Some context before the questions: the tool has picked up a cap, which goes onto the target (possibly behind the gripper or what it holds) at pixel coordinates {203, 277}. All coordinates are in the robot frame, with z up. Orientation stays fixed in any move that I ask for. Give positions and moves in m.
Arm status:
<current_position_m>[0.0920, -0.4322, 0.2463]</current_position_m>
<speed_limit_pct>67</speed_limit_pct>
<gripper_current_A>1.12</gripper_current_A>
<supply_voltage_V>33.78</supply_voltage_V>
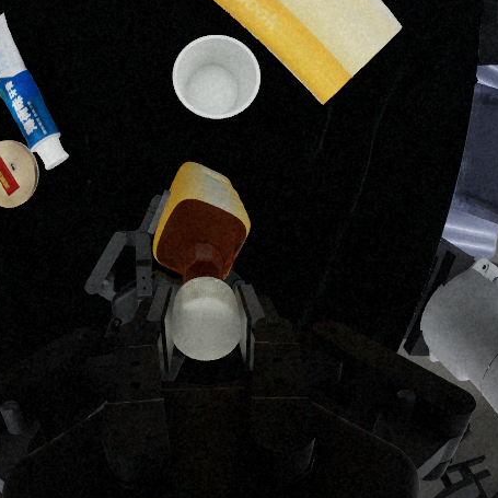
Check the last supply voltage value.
33.78 V
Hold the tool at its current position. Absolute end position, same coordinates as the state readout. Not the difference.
[0.0920, -0.4322, 0.2463]
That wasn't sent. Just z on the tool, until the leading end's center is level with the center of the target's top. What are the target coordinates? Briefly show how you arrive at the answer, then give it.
Now at [0.0920, -0.4322, 0.2463]
Move by [0.0000, 0.0000, -0.0302]
x: 0.0920 + 0.0000 = 0.0920
y: -0.4322 + 0.0000 = -0.4322
z: 0.2463 - 0.0302 = 0.2161
So: [0.0920, -0.4322, 0.2161]
